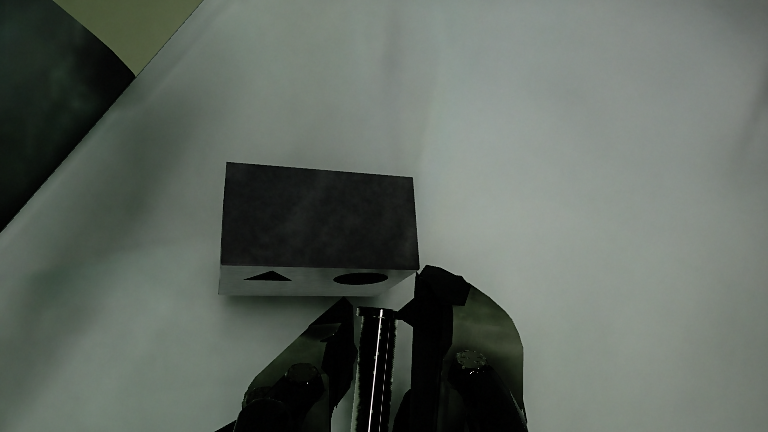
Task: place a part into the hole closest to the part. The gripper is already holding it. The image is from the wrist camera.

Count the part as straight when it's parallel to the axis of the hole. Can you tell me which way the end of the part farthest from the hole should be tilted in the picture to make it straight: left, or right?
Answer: Right
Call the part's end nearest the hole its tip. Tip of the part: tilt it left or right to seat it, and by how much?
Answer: Left by 8.2°
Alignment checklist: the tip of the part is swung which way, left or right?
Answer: right
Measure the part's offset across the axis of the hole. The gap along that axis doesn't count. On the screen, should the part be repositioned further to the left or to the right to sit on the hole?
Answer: It should be repositioned further to the left.
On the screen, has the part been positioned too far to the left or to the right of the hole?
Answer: It has been positioned too far to the right.
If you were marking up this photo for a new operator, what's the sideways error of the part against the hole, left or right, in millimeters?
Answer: Right, 6 mm
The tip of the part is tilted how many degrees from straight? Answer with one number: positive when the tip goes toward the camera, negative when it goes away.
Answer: +7.7°
